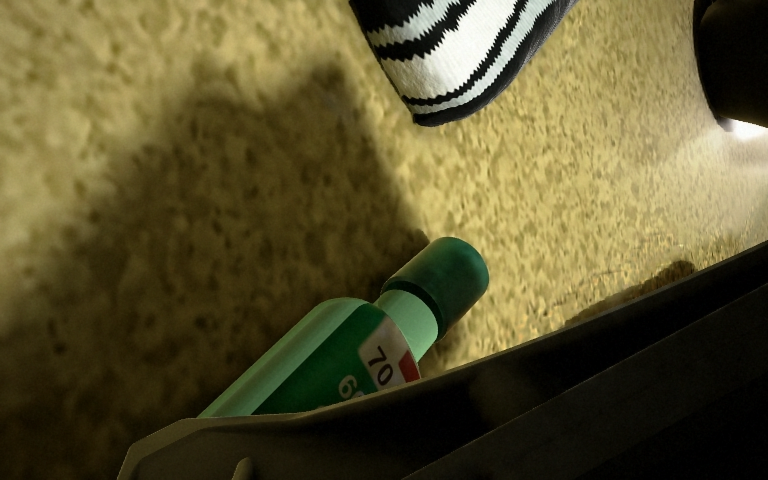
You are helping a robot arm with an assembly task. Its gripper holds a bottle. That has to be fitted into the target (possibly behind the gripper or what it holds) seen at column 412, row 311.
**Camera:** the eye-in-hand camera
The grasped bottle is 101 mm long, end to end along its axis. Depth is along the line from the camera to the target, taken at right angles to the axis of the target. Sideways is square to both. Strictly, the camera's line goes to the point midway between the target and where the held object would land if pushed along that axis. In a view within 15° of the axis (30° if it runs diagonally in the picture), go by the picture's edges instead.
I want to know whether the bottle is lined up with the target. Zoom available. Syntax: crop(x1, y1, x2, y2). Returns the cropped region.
crop(290, 230, 490, 430)
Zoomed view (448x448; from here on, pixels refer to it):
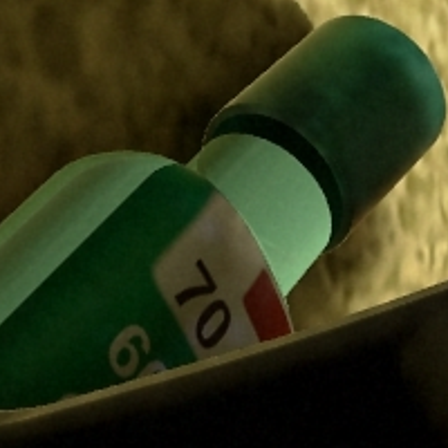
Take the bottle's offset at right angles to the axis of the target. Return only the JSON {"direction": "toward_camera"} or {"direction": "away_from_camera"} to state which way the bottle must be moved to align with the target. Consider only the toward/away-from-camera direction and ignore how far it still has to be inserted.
{"direction": "away_from_camera"}
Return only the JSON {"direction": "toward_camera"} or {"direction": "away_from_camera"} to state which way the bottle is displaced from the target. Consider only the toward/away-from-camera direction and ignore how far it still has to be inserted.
{"direction": "toward_camera"}
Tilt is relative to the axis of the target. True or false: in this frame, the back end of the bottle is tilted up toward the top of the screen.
False
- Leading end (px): [262, 199]
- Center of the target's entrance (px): [274, 182]
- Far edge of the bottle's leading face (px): [226, 233]
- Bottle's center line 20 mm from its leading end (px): [172, 300]
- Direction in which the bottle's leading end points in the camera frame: [0.53, -0.49, 0.69]
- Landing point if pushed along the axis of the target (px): [284, 178]
